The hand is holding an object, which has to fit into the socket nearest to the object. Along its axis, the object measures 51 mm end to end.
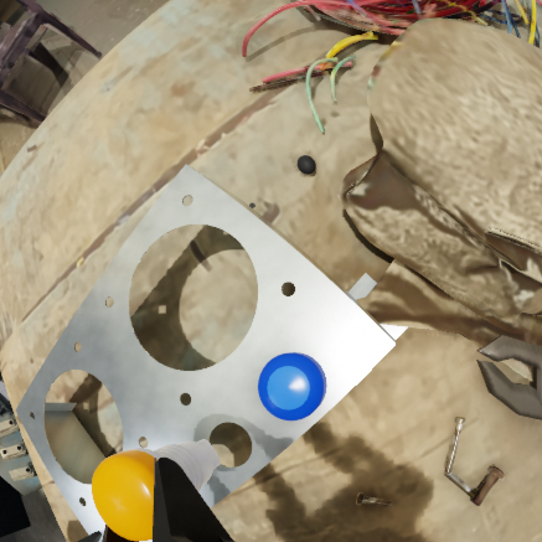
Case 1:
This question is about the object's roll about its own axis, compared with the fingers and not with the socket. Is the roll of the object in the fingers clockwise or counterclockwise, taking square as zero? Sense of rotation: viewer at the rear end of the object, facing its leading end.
Clockwise
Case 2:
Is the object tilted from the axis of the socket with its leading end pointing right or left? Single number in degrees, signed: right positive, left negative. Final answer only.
0
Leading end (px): [202, 457]
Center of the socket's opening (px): [229, 445]
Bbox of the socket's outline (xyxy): [208, 422, 252, 467]
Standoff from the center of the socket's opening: 25.3 mm
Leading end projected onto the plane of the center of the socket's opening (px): [228, 442]
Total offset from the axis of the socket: 1.5 mm
